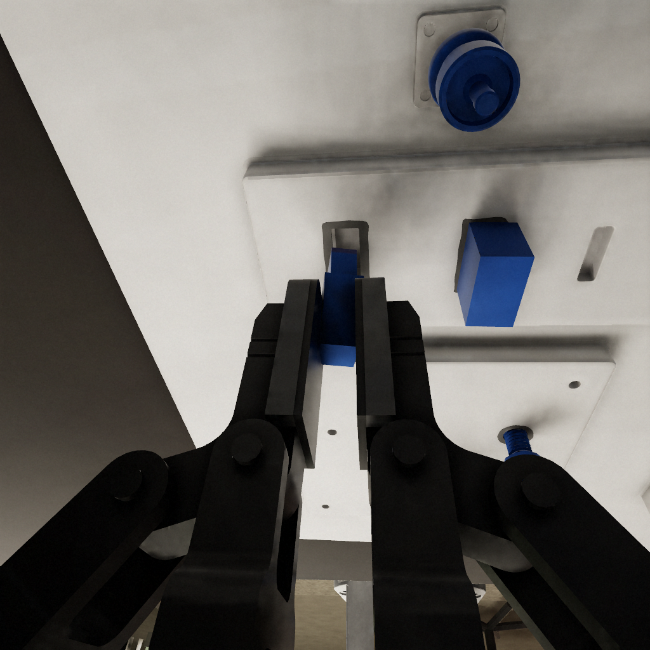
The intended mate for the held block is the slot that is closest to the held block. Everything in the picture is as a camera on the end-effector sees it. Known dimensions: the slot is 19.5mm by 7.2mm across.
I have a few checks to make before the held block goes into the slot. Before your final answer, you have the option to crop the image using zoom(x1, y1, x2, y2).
zoom(230, 180, 430, 380)
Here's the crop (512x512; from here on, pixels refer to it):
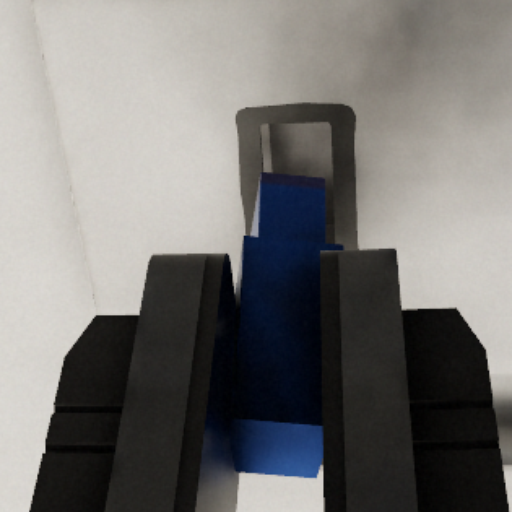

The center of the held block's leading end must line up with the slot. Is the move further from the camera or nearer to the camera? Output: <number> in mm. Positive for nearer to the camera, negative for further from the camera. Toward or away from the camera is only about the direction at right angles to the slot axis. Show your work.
Leading end at [281, 235], slot at [299, 203]
Gap along the axis ≈ 5.6 mm
Pushed straight in, it lands at [284, 205]
Its miss has a component of 2.9 px further from the camera
Scale that way ≈ 7.88 px/mm
Offset = 2.9 / 7.88 = 0.4 mm
Answer: 0.4

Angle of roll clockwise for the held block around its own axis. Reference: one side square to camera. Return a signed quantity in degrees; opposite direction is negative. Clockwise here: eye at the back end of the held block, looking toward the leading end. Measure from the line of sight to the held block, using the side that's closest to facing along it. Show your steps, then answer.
Across its leading end, its midline runs from [251, 232] to [312, 238]
Square to the camera, that would run from [250, 234] to [312, 235]
So it's rolled about 6° clockwise
Answer: 6

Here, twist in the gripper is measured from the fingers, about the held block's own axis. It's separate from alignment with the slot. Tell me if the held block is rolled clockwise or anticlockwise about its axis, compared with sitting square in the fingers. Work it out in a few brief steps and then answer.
Across its leading end, its midline runs from [251, 232] to [312, 238]
Square in the fingers, that would run from [250, 236] to [312, 234]
So it's rolled about 11° clockwise
Answer: clockwise

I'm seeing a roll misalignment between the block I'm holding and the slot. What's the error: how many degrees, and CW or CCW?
11° CW

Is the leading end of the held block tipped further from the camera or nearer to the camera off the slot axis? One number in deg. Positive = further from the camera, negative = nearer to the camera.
-14

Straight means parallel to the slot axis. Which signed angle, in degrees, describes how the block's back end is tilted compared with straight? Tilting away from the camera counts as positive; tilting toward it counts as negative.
+14°

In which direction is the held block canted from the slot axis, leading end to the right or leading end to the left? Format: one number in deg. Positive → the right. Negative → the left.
-3
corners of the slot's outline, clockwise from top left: [260, 123], [330, 121], [335, 276], [271, 277]
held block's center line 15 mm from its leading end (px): [278, 352]
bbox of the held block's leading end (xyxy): [242, 171, 325, 291]
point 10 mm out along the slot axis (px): [295, 258]
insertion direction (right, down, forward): [0.08, -0.66, 0.75]
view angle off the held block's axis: 48 deg
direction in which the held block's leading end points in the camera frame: [0.04, -0.82, 0.57]
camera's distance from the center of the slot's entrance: 12.4 cm
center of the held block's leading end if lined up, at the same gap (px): [297, 233]
